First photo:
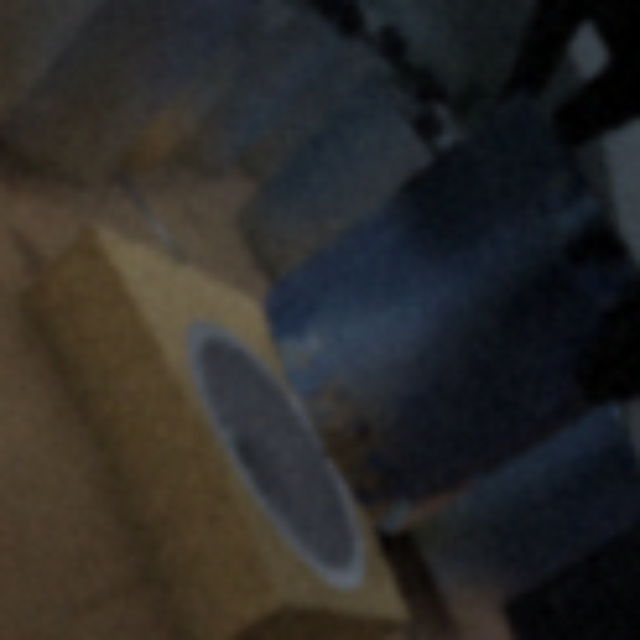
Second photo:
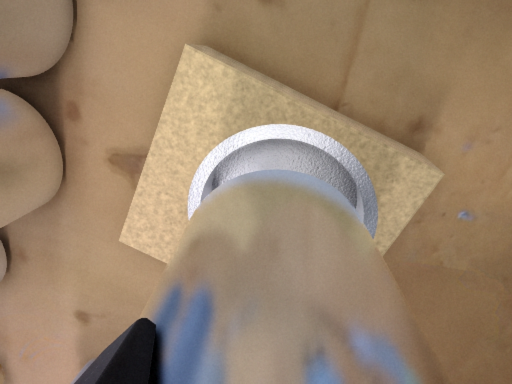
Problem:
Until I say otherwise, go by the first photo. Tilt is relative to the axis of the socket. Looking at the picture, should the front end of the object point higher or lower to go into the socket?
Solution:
lower

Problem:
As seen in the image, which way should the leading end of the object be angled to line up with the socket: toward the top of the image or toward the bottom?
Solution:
bottom

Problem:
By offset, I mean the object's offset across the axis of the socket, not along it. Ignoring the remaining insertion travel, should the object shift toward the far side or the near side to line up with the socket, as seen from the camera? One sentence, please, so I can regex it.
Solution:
It should shift toward the far side.

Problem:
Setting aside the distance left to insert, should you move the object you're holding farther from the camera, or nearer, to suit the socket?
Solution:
Farther
